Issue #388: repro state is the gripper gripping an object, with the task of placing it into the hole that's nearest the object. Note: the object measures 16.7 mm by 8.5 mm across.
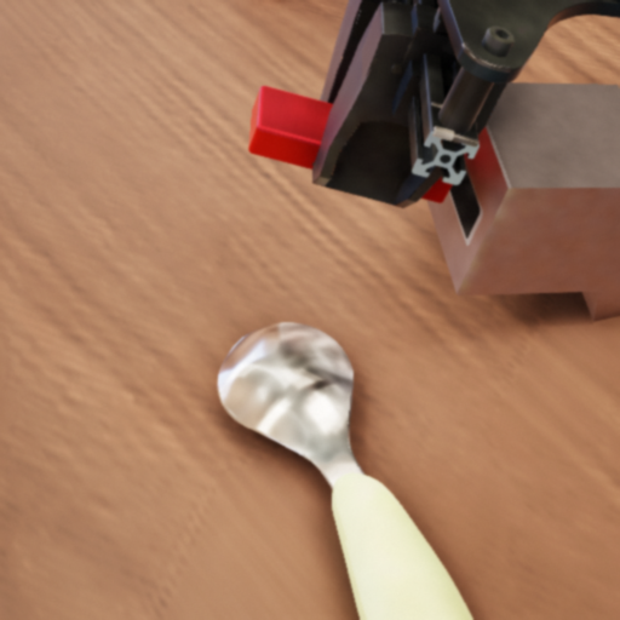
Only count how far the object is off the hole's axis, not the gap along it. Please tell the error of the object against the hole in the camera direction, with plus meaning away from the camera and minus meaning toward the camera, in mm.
+3 mm
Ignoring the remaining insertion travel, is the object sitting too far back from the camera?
Yes.
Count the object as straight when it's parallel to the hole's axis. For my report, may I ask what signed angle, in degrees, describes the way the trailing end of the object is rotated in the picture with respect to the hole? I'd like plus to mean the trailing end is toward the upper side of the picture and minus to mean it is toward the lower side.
+15°
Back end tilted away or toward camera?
away
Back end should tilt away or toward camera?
toward
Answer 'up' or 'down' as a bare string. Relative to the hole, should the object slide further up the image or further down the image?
down
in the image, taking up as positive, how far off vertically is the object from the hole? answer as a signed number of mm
+6 mm
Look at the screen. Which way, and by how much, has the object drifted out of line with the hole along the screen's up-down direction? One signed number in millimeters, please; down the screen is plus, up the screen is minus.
-6 mm
